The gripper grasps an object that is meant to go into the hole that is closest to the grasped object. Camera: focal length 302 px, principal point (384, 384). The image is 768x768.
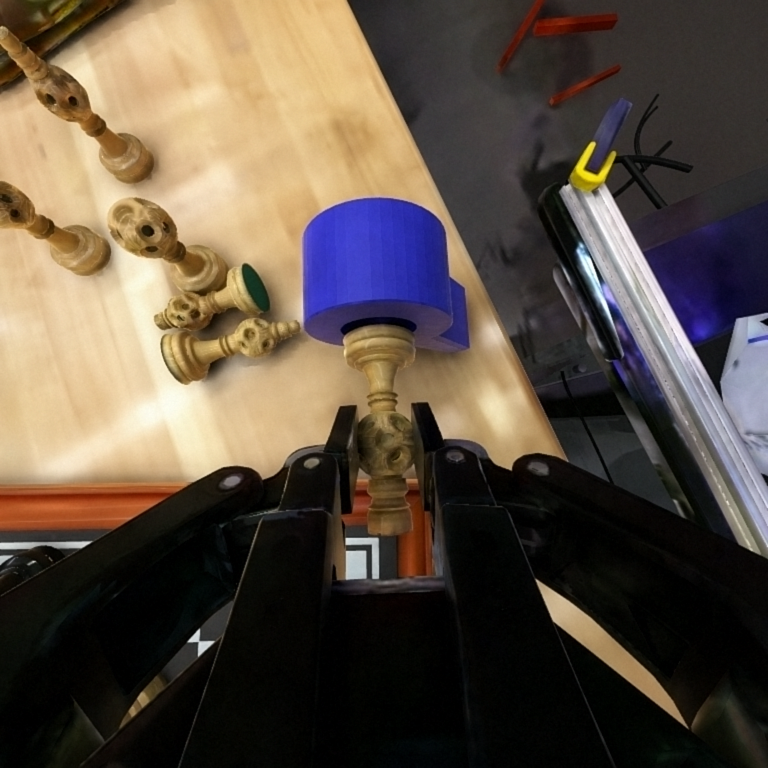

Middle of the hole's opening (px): (378, 330)
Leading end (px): (379, 341)
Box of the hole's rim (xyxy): [340, 316, 416, 340]
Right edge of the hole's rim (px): (416, 328)
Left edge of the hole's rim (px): (340, 331)
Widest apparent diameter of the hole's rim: 77 px
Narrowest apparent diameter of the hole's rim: 23 px
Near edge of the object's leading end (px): (378, 324)
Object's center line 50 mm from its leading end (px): (385, 459)
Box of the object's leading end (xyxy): [343, 324, 415, 354]
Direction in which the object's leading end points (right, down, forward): [-0.05, -0.96, 0.28]
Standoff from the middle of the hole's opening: 4 mm
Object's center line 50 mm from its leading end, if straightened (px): (384, 459)
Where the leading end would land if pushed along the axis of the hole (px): (378, 332)
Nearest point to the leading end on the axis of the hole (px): (379, 338)
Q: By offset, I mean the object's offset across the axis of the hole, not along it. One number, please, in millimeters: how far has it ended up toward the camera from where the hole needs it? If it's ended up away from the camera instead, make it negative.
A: -4 mm
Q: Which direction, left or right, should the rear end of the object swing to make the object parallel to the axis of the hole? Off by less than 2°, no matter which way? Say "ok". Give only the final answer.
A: ok
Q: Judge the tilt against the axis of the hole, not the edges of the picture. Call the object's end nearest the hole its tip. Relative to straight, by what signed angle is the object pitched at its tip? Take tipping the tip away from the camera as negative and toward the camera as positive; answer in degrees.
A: -9°
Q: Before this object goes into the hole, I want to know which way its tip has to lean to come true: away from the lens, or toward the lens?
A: Toward the lens
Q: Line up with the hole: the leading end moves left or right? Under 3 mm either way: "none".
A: none
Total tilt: 9°
